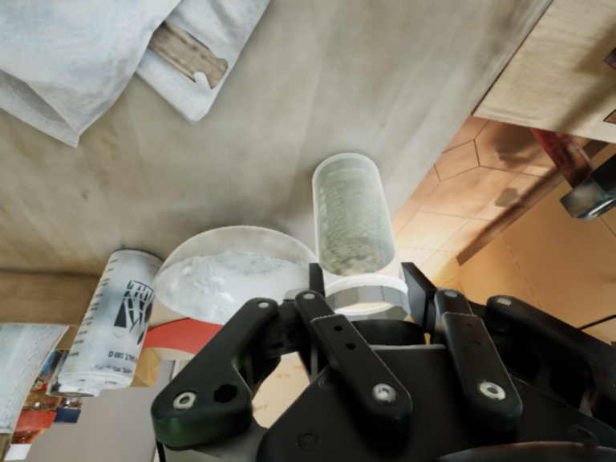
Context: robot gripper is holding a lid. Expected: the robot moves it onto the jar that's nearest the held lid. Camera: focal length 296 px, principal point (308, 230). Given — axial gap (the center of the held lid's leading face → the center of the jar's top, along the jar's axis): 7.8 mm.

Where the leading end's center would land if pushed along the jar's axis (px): (366, 318)
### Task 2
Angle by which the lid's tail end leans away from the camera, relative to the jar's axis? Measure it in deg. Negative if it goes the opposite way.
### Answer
3
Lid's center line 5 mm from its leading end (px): (370, 344)
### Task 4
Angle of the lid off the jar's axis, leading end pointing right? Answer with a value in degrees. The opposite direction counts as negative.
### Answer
2
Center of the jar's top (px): (365, 319)
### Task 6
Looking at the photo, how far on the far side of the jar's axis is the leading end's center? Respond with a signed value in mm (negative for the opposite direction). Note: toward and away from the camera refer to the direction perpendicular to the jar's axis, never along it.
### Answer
-0.6
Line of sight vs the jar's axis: 71 deg
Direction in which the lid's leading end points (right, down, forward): [-0.01, -0.84, 0.55]
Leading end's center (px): (369, 334)
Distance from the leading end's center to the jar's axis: 0.9 mm
